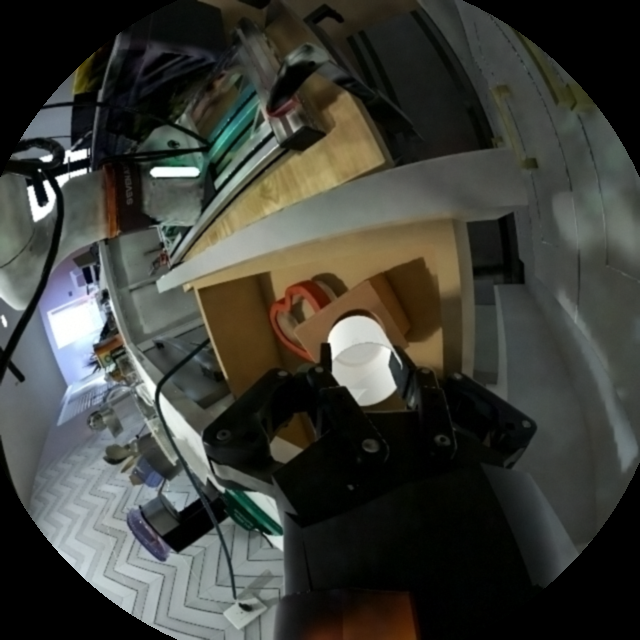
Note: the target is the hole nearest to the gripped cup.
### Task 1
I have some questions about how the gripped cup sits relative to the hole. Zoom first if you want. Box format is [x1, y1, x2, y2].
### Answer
[280, 290, 400, 410]
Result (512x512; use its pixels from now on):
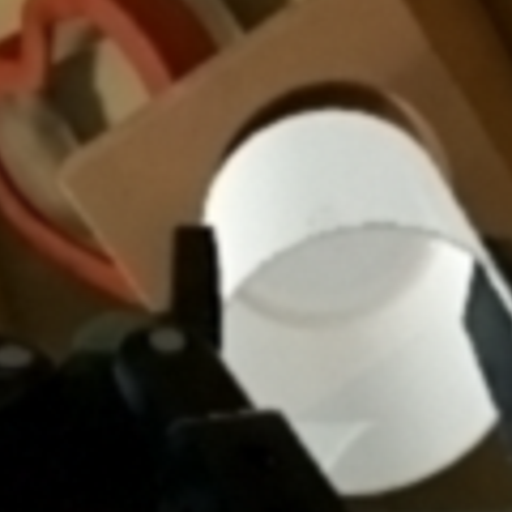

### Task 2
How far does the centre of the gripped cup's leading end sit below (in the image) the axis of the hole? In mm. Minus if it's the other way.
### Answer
1.0

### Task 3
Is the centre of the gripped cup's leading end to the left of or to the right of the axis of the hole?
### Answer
left

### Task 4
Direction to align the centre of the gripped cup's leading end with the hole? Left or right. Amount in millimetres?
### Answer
right, 3.5 mm

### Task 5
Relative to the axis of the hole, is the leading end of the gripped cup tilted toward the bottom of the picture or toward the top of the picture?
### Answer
up

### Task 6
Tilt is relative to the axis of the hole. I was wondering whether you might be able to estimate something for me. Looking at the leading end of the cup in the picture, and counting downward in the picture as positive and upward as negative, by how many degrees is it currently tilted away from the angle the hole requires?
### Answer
-14°
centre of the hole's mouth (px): (335, 203)
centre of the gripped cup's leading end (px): (325, 219)
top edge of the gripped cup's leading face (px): (331, 107)
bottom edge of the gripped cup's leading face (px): (317, 321)
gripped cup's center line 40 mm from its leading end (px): (356, 339)
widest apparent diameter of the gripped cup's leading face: 237 px
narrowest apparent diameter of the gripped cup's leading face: 210 px
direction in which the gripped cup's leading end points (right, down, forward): [0.02, -0.36, 0.93]
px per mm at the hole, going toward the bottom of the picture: 5.1
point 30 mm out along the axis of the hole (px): (366, 240)

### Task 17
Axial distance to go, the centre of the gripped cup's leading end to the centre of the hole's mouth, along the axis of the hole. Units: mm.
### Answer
Hard to tell at this size: roughly 3 to 24 mm. A closer look would help.
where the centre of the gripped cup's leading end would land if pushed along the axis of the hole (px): (316, 209)
